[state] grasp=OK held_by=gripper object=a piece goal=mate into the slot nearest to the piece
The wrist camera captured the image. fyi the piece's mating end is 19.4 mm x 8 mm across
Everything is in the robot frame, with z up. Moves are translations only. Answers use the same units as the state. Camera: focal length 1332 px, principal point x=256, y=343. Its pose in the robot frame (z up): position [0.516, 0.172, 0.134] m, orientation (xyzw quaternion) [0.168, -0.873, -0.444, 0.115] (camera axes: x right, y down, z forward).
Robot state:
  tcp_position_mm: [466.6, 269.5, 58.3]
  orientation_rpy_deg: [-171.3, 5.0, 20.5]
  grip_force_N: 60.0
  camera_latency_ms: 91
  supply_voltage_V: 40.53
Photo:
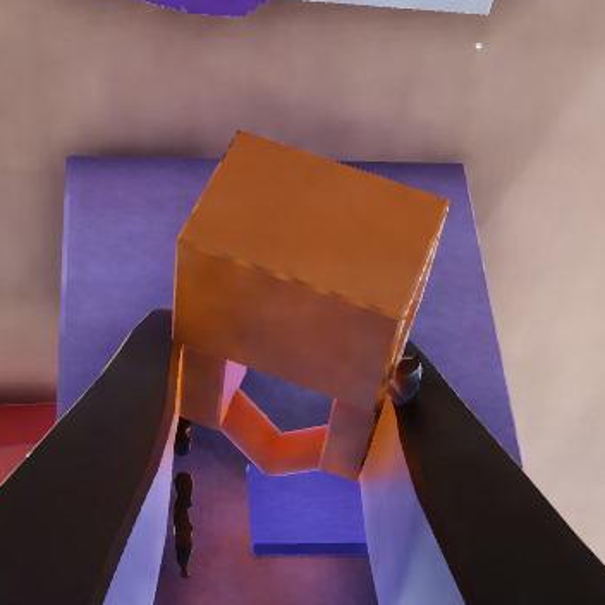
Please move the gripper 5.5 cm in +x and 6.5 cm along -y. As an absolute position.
[521.6, 204.5, 58.3]
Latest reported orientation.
[-171.3, 5.0, 20.5]
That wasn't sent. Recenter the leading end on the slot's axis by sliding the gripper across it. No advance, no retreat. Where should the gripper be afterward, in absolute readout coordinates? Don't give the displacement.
[458.1, 266.7, 61.3]
